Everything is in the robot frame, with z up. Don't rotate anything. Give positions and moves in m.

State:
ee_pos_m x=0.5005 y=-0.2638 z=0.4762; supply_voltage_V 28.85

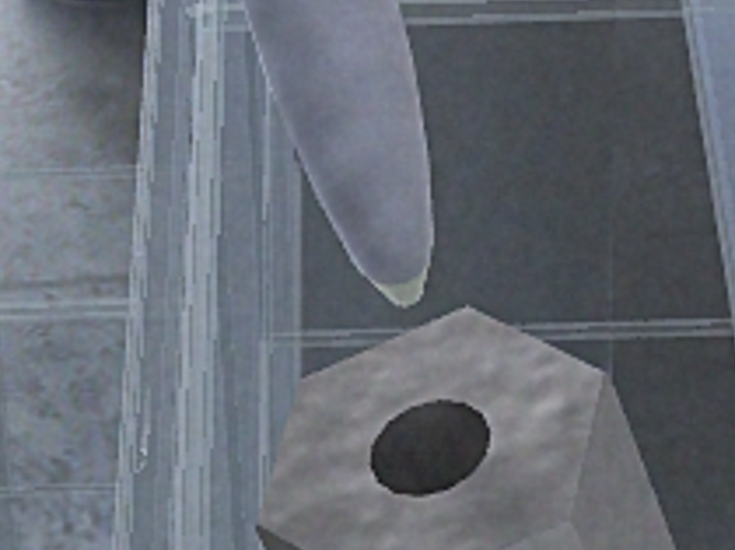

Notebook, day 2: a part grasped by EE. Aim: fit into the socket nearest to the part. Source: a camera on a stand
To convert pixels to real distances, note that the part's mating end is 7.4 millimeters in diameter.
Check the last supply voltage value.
28.85 V
